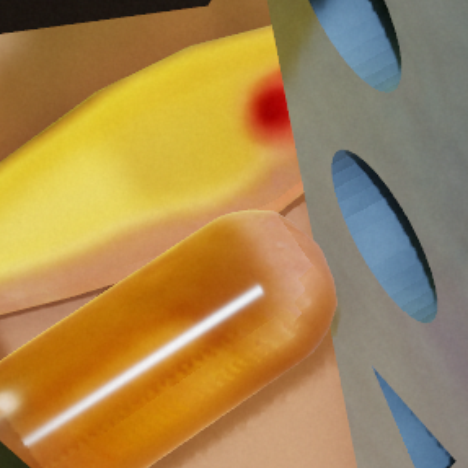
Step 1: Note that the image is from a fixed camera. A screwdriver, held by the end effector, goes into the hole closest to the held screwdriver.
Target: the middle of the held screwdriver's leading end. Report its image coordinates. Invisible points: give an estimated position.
(320, 248)

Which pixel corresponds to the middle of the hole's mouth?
(383, 236)

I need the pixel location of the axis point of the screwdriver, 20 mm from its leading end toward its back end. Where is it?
(173, 347)

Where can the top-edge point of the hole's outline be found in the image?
(337, 150)

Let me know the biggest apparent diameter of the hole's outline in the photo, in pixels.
194 px

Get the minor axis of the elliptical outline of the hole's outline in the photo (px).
58 px

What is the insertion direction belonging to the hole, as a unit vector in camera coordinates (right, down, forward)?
[0.83, -0.46, 0.32]

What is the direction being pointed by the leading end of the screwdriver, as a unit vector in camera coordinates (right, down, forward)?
[0.83, -0.56, 0.07]

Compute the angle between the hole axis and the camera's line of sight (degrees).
73°

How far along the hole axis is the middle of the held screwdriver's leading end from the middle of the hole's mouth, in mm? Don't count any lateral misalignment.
8 mm

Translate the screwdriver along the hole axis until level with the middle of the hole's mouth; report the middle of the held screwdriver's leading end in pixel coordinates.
(377, 217)

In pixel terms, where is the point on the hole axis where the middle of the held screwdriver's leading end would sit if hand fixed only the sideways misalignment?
(326, 267)

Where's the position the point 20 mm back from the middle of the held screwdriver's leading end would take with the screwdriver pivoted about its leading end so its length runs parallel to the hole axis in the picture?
(168, 329)

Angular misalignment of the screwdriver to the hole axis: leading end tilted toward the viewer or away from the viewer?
Toward

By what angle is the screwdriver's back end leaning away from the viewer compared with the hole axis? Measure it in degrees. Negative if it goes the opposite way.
15

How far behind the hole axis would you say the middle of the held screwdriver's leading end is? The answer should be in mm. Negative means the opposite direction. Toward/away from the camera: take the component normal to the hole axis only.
-2

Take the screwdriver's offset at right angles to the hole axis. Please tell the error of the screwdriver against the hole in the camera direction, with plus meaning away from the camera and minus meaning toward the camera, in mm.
-2 mm

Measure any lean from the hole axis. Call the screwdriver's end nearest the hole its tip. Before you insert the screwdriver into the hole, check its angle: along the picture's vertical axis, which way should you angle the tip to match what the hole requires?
Down

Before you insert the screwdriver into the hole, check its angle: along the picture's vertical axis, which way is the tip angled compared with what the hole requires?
Up
